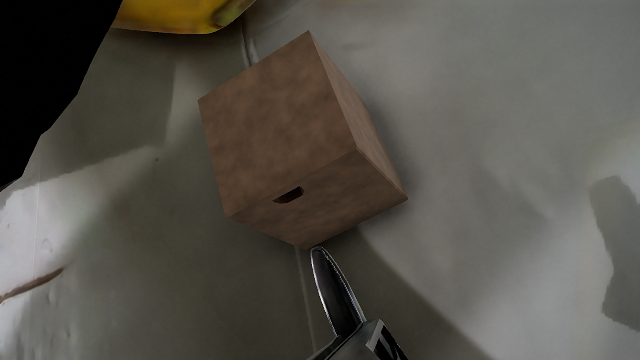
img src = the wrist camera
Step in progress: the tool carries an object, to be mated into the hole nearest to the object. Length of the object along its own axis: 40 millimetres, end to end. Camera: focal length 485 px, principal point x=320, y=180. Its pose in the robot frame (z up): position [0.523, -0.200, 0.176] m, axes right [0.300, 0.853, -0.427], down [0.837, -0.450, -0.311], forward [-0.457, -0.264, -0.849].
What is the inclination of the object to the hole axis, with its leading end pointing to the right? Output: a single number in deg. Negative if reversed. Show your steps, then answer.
Leading end at x=317, y=247
10 mm back along its center line: x=335, y=288
If it were straight, that would be at x=331, y=288
The difference has a component of 4.0 px to the right
At about 4.51 px/mm, that's 4.0 / 4.51 = 0.9 mm
Its back end leans asin(0.9 / 10) = 5° that way, so its leading end points to the left
=> -5
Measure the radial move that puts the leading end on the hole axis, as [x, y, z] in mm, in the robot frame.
[0.0, -5.5, -7.3]
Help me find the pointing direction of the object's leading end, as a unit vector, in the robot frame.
[-0.99, -0.04, 0.15]
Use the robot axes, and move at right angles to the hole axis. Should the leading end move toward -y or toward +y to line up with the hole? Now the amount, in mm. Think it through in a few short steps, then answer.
Move to the right ≈ -2.5 mm, along [0.00, 0.93, -0.36]
Move further from the camera ≈ 8.8 mm, along [0.00, -0.36, -0.93]
y: -2.5 × 0.93 + 8.8 × -0.36 = -5.5 mm
=> 5.5 mm -y
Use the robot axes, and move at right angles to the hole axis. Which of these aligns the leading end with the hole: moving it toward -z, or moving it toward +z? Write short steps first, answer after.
Move to the right ≈ -2.5 mm, along [0.00, 0.93, -0.36]
Move further from the camera ≈ 8.8 mm, along [0.00, -0.36, -0.93]
z: -2.5 × -0.36 + 8.8 × -0.93 = -7.3 mm
=> -z
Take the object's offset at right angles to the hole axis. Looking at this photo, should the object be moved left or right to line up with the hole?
It should be moved left.
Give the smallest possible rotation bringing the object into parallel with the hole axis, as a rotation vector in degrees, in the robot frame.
[0, -8, -2]
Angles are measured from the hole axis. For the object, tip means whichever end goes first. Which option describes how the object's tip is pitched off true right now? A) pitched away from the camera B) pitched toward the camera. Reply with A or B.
B
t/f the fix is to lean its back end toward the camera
true
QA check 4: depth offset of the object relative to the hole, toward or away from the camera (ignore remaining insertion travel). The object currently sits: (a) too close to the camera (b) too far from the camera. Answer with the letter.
a
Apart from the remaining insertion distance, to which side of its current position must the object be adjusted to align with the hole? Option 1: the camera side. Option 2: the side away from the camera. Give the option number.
2
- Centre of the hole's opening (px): x=290, y=196
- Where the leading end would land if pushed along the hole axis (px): x=294, y=178
